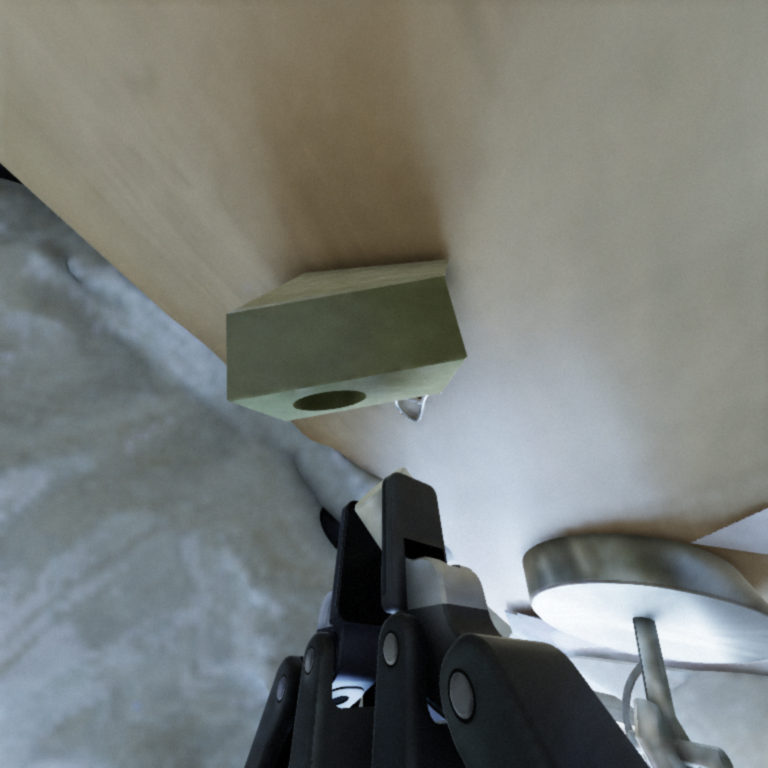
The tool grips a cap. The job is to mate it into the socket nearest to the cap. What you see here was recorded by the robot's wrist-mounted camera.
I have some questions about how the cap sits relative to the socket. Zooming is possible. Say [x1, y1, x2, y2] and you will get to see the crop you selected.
[250, 330, 490, 570]
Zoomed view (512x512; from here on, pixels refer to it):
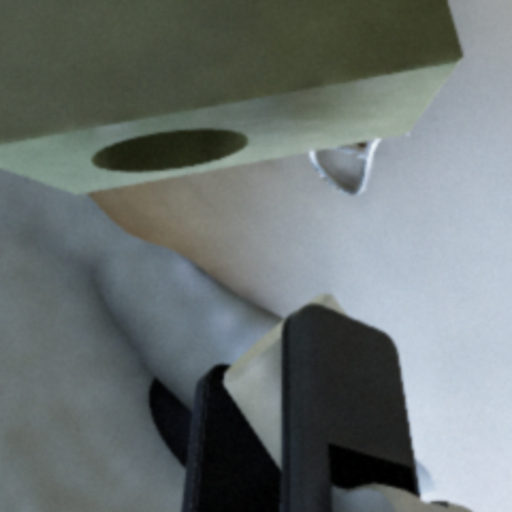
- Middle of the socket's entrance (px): (172, 152)
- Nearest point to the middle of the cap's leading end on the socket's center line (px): (196, 348)
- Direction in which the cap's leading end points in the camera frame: [-0.60, -0.77, 0.20]
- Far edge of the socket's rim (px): (179, 168)
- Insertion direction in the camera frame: [-0.18, -0.94, 0.28]
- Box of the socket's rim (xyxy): [91, 128, 248, 172]
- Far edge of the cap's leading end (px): (271, 329)
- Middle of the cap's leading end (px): (275, 332)
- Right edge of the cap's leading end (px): (328, 289)
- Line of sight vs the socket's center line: 76 deg
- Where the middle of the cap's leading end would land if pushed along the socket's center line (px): (244, 141)
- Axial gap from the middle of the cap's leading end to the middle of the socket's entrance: 38 mm
